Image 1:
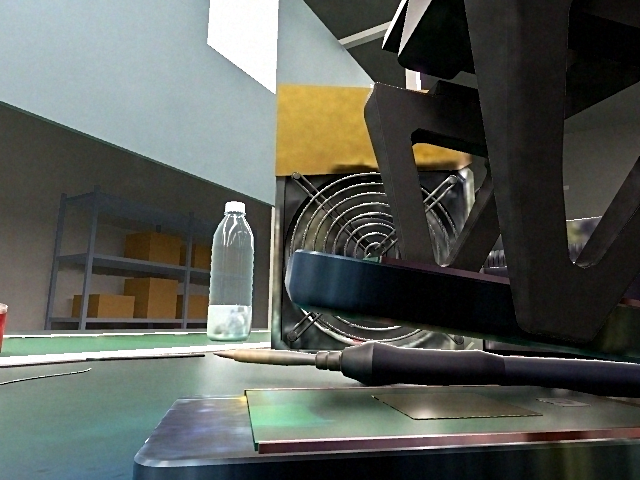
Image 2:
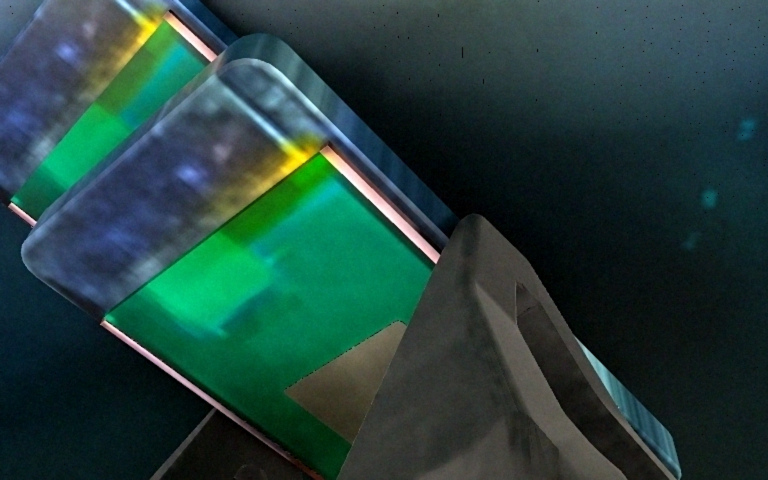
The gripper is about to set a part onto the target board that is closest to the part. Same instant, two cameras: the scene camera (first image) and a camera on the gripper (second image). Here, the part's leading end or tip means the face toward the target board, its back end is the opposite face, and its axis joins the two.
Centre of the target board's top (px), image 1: (440, 403)
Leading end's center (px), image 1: (489, 332)
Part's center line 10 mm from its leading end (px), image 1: (494, 295)
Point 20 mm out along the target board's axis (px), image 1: (437, 311)
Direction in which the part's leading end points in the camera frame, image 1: [-0.16, 0.98, -0.08]
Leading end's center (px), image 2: (381, 329)
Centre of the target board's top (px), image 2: (257, 261)
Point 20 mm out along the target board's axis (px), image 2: (234, 315)
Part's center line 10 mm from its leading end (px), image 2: (378, 370)
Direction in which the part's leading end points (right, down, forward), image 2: [0.06, -0.61, 0.79]
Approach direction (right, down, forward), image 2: [0.06, -0.45, 0.89]
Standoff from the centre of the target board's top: 15 mm
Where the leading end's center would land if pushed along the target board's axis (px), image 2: (386, 288)
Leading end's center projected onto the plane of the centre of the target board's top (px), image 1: (492, 391)

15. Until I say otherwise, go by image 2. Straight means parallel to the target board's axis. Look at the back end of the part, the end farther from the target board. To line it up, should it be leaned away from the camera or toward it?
Toward it

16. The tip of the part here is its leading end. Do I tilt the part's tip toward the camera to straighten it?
No.

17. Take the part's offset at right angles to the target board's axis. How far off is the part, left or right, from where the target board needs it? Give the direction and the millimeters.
26 mm right

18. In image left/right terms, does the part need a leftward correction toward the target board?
Yes

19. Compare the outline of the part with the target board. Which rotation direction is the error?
Clockwise

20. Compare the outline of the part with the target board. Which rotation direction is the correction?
Counterclockwise

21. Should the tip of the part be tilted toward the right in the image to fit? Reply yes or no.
yes

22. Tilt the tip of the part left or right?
Right

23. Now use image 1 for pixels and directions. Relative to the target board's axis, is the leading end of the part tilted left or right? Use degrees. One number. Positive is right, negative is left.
-10

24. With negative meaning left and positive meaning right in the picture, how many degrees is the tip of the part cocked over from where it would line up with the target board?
-10°
